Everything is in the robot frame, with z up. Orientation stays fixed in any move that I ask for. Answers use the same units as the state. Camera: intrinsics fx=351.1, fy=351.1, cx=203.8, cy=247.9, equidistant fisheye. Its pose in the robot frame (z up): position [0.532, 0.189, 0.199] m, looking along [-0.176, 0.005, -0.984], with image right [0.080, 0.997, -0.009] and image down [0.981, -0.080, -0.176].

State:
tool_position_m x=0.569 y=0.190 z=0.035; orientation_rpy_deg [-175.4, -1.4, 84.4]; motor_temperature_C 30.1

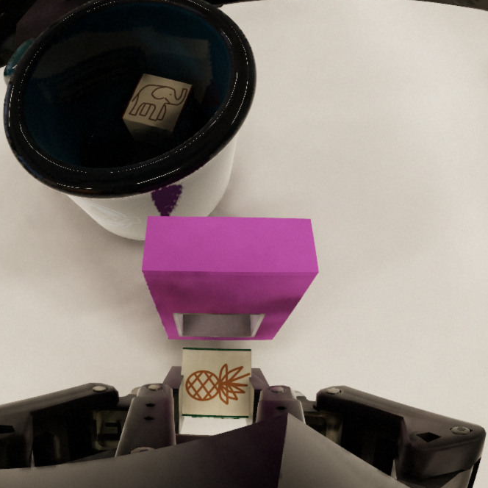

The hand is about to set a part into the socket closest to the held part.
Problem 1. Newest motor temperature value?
30.1 C
